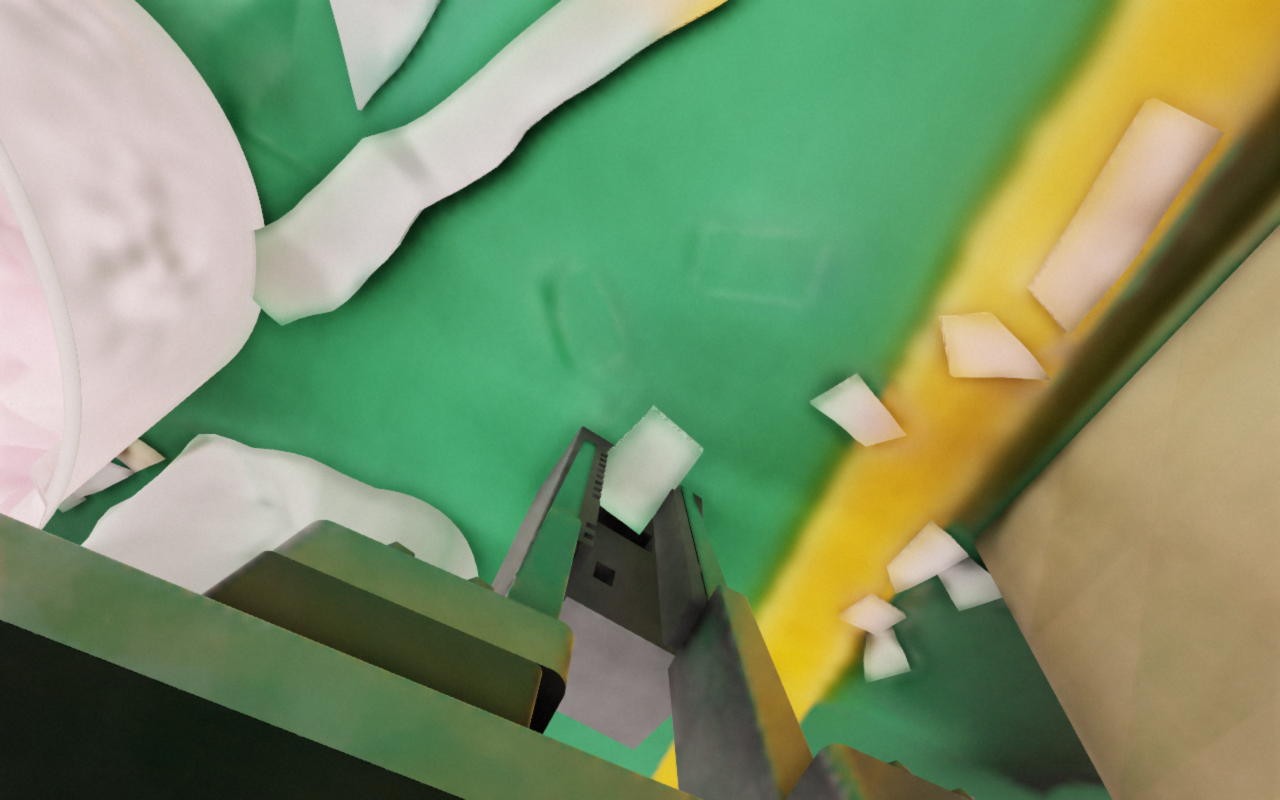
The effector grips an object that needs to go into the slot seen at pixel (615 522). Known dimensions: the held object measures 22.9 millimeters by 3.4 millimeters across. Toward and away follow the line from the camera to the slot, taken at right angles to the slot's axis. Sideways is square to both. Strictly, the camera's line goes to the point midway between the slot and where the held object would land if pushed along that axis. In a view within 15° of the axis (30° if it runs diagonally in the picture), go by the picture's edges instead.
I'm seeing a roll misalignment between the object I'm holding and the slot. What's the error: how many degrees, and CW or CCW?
8° CW
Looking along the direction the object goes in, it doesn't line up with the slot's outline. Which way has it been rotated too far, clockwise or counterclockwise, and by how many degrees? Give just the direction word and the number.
clockwise 8
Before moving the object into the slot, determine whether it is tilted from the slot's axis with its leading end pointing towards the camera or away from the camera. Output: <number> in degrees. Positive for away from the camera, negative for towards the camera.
3
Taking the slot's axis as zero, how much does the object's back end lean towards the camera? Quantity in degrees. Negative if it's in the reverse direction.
3
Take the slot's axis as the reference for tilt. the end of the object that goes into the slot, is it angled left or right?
left
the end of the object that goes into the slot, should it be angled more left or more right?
right
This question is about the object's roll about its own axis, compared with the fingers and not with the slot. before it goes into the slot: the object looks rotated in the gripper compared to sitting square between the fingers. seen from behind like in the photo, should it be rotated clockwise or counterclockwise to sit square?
counterclockwise
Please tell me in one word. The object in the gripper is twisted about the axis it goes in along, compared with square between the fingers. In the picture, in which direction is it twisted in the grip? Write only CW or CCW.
CW
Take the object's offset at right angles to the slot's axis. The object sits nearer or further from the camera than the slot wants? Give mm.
Nearer, 10.4 mm.
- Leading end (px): (609, 508)
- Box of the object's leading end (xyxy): [576, 482, 641, 535]
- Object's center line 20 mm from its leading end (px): (648, 464)
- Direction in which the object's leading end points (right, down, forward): [-0.57, 0.71, 0.42]
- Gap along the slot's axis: 9.5 mm
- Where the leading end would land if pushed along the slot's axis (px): (593, 530)
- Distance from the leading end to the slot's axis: 11.2 mm
